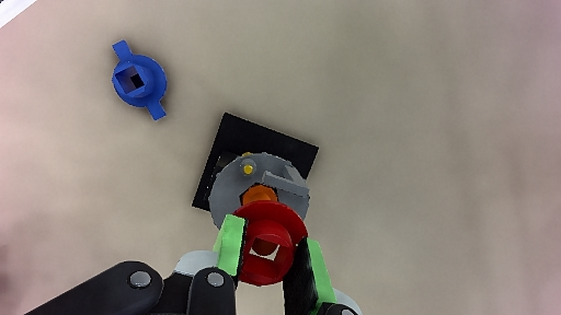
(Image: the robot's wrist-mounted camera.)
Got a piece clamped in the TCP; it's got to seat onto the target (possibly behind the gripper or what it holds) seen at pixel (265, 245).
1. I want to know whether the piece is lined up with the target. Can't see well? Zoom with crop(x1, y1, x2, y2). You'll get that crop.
crop(180, 170, 320, 310)
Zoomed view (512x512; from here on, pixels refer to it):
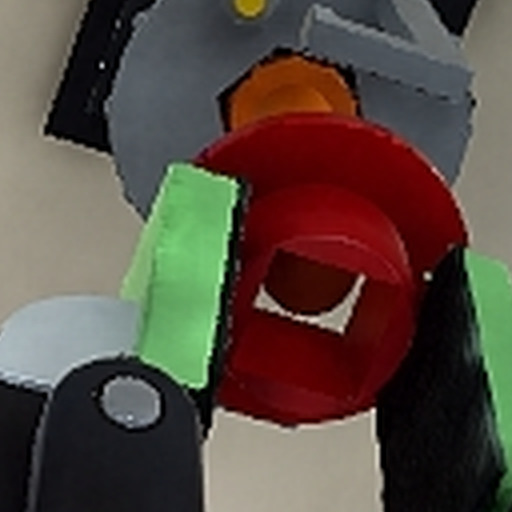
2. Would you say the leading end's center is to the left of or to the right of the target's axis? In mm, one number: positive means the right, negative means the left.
0
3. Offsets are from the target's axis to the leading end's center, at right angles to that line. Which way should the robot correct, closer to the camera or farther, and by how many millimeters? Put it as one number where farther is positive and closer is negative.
+2 mm
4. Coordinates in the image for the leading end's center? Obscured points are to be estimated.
(308, 262)
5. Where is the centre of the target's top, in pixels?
(311, 276)
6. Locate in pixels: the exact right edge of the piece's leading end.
(464, 240)
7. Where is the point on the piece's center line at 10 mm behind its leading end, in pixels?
(313, 300)
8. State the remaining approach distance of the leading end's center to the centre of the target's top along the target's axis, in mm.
0 mm
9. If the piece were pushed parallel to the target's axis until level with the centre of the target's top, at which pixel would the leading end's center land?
(308, 260)
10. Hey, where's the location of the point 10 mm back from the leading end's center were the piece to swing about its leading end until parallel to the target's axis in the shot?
(312, 301)
